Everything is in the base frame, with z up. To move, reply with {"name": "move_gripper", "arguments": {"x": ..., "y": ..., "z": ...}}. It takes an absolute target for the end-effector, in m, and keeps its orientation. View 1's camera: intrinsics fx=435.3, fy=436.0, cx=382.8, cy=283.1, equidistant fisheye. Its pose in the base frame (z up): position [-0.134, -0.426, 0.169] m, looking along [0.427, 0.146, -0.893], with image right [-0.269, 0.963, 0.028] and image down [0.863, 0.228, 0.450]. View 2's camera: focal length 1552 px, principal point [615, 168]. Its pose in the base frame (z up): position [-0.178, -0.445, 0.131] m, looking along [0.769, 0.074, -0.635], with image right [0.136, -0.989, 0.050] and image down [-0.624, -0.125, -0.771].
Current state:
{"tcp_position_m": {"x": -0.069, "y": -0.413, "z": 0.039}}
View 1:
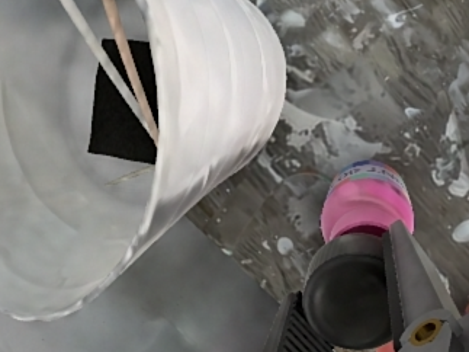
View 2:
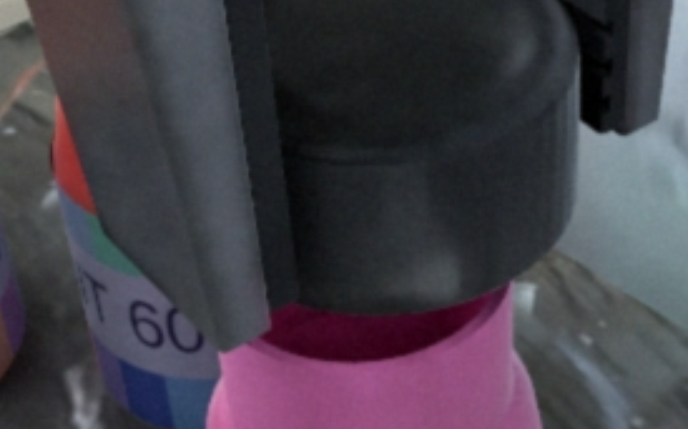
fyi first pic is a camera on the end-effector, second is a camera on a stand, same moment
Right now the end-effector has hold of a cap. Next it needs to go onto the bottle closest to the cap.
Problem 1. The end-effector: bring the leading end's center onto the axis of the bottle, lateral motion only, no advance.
{"name": "move_gripper", "arguments": {"x": -0.076, "y": -0.412, "z": 0.039}}
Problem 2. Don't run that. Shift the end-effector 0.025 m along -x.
{"name": "move_gripper", "arguments": {"x": -0.094, "y": -0.413, "z": 0.039}}
